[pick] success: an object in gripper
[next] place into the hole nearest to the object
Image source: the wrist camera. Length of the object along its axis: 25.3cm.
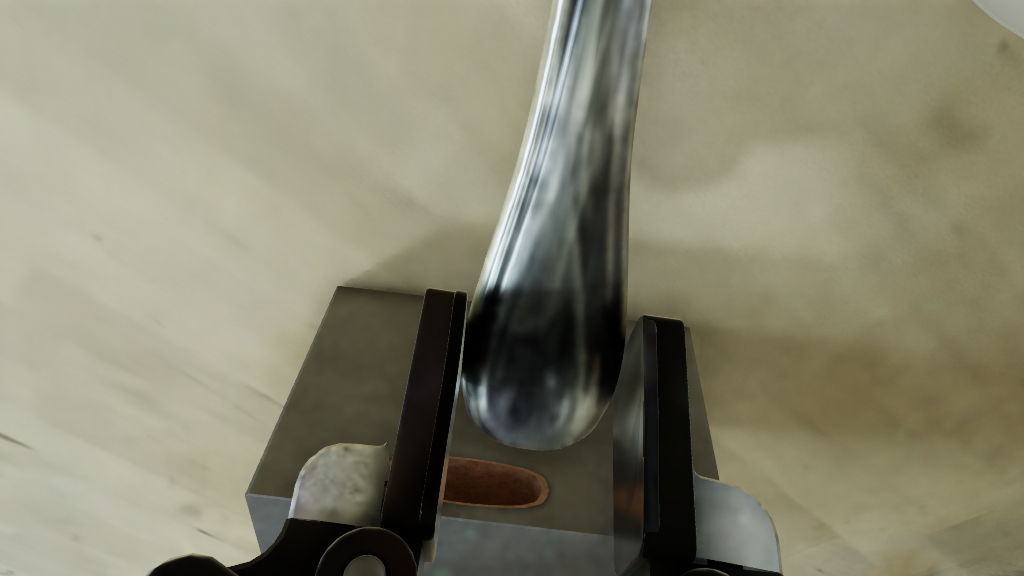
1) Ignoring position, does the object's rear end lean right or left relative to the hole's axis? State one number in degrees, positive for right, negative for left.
1
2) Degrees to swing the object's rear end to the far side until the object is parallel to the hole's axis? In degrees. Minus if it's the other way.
-7
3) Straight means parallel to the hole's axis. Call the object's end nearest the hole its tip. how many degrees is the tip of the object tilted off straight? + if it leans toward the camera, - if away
+7°
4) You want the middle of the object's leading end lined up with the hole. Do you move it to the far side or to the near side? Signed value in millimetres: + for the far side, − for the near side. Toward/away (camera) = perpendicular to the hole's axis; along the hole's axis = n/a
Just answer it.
1.7
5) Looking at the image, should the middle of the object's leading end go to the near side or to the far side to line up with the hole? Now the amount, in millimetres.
far side, 1.7 mm
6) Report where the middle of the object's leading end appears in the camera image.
(525, 444)
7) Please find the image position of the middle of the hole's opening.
(465, 480)
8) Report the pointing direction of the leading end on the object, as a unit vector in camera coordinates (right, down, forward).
[-0.12, 0.84, 0.53]
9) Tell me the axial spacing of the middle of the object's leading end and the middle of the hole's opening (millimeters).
16.6 mm
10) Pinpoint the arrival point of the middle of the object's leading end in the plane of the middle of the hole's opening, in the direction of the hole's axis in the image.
(517, 494)
